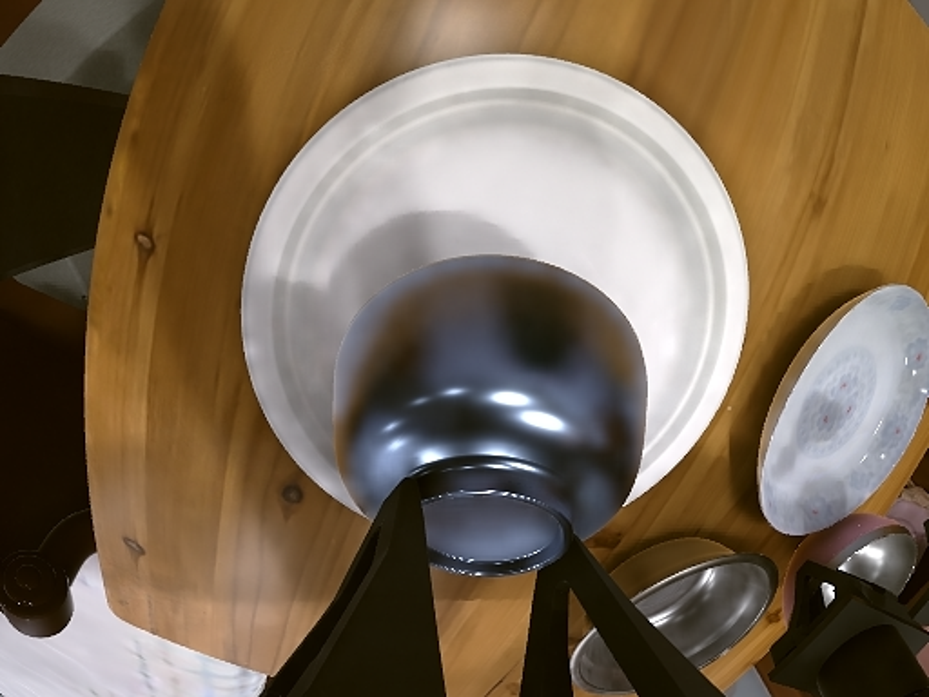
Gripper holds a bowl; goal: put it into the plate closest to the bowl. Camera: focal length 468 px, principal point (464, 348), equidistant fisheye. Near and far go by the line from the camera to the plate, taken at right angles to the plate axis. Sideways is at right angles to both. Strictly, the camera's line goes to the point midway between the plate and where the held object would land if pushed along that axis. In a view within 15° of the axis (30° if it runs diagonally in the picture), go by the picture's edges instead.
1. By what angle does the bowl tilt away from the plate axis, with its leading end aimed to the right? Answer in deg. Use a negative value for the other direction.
15
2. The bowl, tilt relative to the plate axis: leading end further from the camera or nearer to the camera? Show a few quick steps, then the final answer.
Leading end at (490, 395)
50 mm back along its center line: (485, 512)
If it were straight, that would be at (515, 476)
The difference has a component of 27.4 px further from the camera
At about 2.72 px/mm, that's 27.4 / 2.72 = 10.1 mm
Its rear end leans asin(10.1 / 50) = 12° that way, so its leading end points nearer to the camera
=> Nearer
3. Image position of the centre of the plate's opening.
(520, 343)
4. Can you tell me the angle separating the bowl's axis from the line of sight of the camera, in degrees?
43 deg
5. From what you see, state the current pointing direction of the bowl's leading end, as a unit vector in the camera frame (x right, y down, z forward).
[0.07, -0.61, 0.79]
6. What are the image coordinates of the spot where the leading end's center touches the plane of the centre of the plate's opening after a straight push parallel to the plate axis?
(481, 365)
